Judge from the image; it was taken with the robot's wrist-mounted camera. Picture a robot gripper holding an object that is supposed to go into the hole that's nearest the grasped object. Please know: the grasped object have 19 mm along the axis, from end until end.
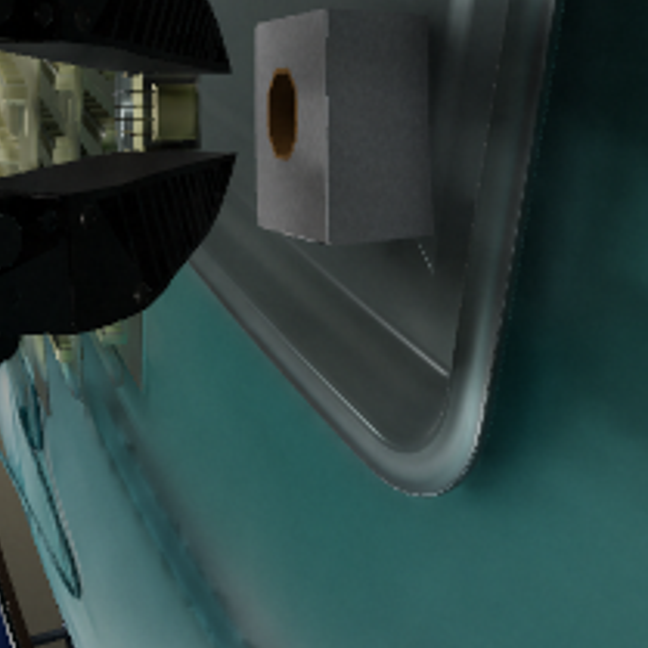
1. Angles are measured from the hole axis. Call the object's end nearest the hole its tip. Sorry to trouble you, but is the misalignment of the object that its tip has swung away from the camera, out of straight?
Yes
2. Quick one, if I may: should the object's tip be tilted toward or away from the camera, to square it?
Toward
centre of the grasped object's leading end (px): (195, 112)
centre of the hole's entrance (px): (281, 113)
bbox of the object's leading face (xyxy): [189, 73, 201, 150]
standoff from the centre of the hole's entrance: 21.8 mm
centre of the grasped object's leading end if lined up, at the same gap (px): (197, 114)
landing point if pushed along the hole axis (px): (279, 111)
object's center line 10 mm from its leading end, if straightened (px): (154, 112)
